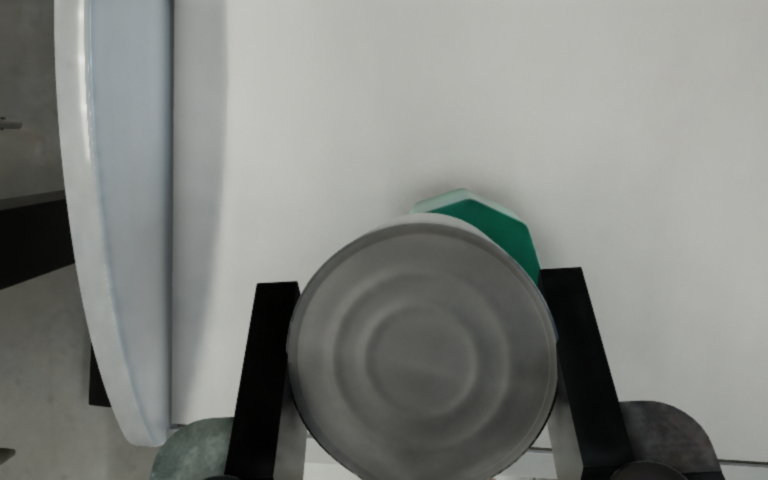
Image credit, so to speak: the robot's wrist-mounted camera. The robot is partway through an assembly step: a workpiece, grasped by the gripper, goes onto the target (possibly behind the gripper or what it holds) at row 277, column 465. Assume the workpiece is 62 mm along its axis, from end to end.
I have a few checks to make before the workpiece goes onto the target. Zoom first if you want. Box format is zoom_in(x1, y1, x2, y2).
zoom_in(220, 130, 570, 480)
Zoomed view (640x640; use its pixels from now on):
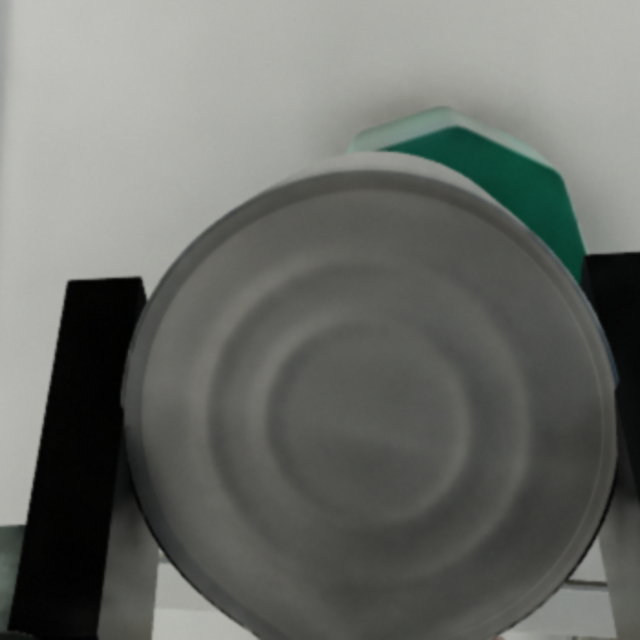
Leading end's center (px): (376, 314)
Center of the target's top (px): (448, 269)
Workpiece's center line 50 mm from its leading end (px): (369, 394)
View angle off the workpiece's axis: 9°
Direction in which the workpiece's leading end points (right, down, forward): [0.07, -0.07, 1.00]
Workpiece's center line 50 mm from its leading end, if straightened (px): (376, 433)
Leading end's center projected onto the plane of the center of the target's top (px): (376, 290)
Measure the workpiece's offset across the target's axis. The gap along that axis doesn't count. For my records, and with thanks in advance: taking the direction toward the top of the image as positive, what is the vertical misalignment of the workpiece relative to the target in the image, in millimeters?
-3.0 mm
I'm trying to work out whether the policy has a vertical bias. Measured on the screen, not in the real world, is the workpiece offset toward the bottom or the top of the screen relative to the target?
Bottom
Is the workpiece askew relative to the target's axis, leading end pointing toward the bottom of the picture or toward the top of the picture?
Down
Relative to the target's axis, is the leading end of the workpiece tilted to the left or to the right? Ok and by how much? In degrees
Right, 1°
